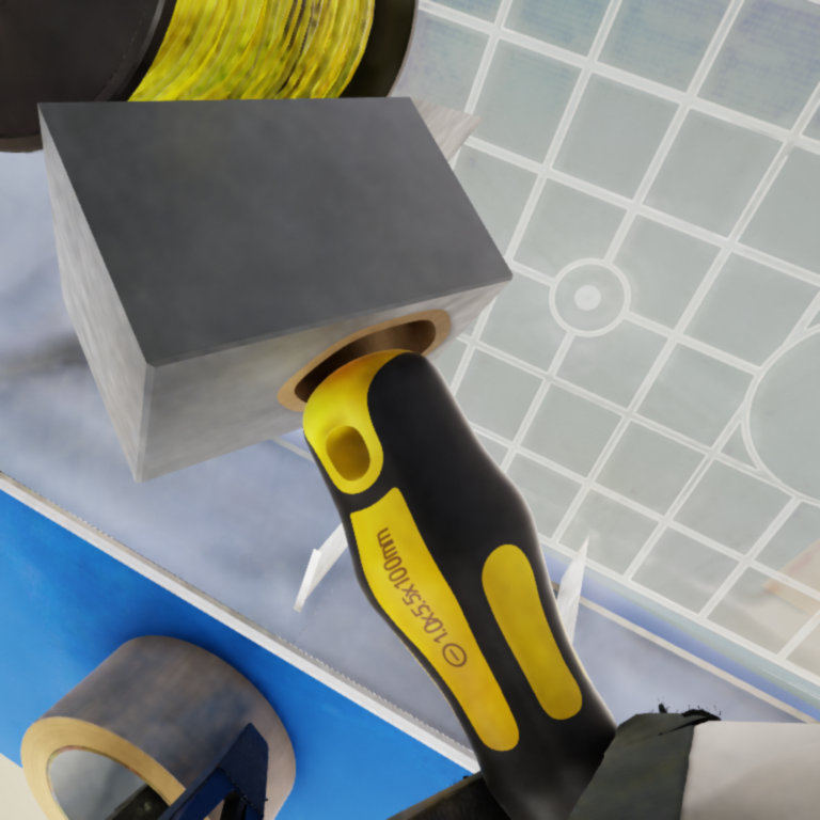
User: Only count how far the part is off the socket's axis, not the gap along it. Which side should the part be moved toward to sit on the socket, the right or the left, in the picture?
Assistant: right

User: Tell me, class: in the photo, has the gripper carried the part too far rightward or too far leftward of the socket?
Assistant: It has carried it too far leftward.

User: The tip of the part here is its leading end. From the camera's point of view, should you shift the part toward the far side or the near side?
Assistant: The far side

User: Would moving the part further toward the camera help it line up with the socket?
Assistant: No

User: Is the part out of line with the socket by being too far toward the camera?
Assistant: Yes
